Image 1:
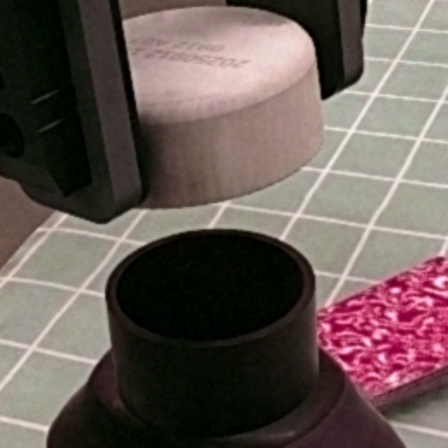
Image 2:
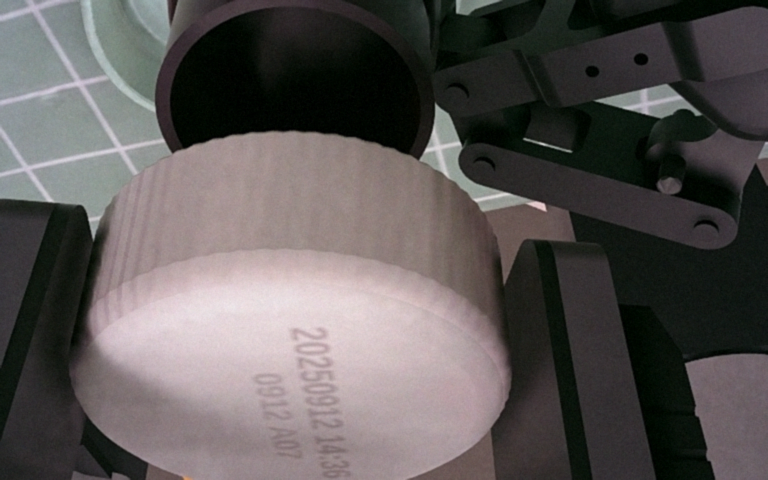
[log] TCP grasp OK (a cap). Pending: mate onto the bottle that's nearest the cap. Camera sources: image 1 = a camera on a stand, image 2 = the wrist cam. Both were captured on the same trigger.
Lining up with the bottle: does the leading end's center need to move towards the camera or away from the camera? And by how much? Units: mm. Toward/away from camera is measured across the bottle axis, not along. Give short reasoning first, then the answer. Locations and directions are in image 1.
Image 1: leading end at [189, 147], bottle at [209, 283]
Image 2: leading end at [300, 273], bottle at [296, 118]
Let g be the gap along the axis, d the offset away from image 1's camera, and s the offset to the right in image 1
s ≈ -1.5 mm
In image 1 it looks 21.0 mm out along the axis: 0.84 g + 0.55 d = 21.0
In image 2 it looks 1.8 mm across the axis (right is positive): -0.69 d - 0.72 s = 1.8
Solving: g = 25.7 mm, d = -1.0 mm
Answer: Away, 1.0 mm
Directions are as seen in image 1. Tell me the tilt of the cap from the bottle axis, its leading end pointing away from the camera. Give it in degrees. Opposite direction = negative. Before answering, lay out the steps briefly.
Leading end at [189, 147]
10 mm back along its center line: [180, 88]
If it were straight, that would be at [185, 89]
The difference has a component of 1.6 px away from the camera
At about 2.81 px/mm, that's 1.6 / 2.81 = 0.6 mm
Its tail end leans asin(0.6 / 10) = 3° that way, so its leading end points towards the camera
Answer: -3
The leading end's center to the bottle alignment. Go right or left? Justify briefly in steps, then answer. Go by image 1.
Leading end at [189, 147], bottle at [209, 283]
Gap along the axis ≈ 25.8 mm
Pushed straight on, it lands at [200, 287]
Its miss has a component of 8.9 px left
Scale that way ≈ 6.11 px/mm
Offset = 8.9 / 6.11 = 1.5 mm
Answer: Right
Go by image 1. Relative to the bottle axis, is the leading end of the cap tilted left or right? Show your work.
Leading end at [189, 147]
10 mm back along its center line: [180, 88]
If it were straight, that would be at [185, 89]
The difference has a component of 4.3 px left
At about 6.63 px/mm, that's 4.3 / 6.63 = 0.6 mm
Its tail end leans asin(0.6 / 10) = 3° that way, so its leading end points right
Answer: Right
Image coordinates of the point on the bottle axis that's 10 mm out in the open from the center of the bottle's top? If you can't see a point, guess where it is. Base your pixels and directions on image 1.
[205, 231]
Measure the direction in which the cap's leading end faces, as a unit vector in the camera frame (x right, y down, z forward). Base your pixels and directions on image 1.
[0.15, 0.89, 0.43]
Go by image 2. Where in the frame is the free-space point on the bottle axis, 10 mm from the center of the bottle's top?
[292, 170]
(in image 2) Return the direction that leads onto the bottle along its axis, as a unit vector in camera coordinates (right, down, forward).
[-0.02, -0.71, 0.70]
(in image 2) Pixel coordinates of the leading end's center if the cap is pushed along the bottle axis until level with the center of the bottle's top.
[310, 120]
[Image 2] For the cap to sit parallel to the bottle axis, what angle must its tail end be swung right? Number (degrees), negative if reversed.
0
